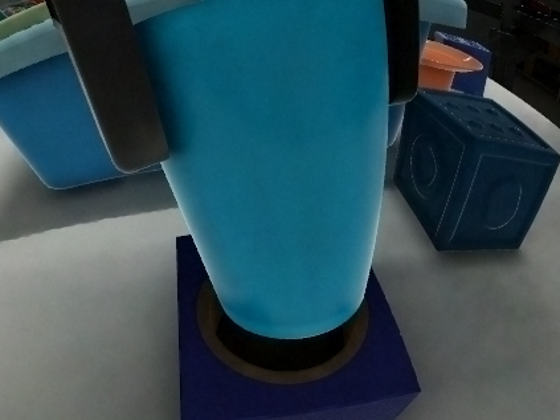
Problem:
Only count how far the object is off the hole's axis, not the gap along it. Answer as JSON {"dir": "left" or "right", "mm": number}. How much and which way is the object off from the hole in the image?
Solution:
{"dir": "right", "mm": 1.5}
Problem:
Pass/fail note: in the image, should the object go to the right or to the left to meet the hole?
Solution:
To the left
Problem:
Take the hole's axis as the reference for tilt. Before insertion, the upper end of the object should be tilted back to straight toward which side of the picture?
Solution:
Right
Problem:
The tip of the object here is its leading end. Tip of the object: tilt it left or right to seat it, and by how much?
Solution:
Left by 8.2°
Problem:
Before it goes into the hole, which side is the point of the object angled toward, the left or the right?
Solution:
It's angled toward the right.
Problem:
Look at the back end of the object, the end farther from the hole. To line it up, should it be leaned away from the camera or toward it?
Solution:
Toward it
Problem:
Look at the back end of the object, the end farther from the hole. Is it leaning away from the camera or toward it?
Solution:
Away
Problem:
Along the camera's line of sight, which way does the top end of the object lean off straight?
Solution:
Away from the camera
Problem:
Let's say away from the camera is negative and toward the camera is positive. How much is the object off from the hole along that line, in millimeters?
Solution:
+1.7 mm
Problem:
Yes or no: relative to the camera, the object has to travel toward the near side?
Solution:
No
